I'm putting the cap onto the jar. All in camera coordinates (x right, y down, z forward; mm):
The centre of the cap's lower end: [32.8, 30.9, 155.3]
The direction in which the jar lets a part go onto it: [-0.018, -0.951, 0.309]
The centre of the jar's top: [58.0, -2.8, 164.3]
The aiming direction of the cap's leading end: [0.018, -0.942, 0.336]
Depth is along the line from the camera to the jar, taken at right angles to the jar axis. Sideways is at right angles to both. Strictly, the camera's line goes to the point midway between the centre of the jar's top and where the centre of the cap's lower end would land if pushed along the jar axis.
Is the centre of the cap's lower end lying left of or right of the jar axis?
left
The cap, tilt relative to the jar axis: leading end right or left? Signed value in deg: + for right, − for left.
1
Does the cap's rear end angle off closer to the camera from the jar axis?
yes
